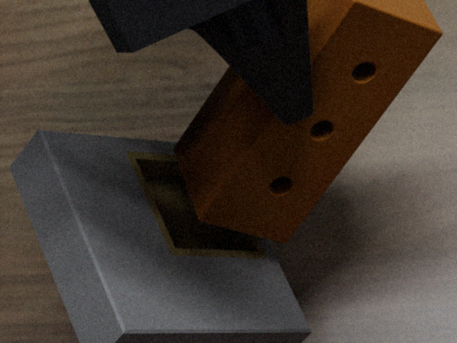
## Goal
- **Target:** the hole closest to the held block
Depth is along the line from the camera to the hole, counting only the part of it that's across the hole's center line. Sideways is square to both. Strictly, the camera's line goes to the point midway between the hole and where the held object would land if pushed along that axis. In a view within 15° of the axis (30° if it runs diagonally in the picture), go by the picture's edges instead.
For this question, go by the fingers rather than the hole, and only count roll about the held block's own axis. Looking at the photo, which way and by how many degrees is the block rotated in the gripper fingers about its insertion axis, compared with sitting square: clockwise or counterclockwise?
counterclockwise, 19°

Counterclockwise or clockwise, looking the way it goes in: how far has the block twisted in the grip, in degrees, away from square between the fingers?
counterclockwise, 19 degrees

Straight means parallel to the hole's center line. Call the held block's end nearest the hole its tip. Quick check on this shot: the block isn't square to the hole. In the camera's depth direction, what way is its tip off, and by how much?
Toward the camera, 6°

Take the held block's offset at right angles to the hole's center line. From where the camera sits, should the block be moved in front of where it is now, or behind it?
in front

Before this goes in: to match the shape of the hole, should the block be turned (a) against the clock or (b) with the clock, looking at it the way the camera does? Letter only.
a

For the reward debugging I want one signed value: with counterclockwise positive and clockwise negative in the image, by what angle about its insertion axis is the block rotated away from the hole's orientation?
-14°

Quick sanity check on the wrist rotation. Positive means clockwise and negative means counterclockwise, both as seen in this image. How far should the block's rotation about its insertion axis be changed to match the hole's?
-14°

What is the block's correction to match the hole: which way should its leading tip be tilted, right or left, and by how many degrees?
Left, 6 degrees

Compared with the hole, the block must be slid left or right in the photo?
Left

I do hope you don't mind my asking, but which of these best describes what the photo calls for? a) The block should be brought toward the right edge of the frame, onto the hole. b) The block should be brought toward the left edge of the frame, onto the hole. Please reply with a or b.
b

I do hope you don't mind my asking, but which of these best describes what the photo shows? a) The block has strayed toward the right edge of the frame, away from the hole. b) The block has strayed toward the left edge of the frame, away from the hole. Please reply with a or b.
a
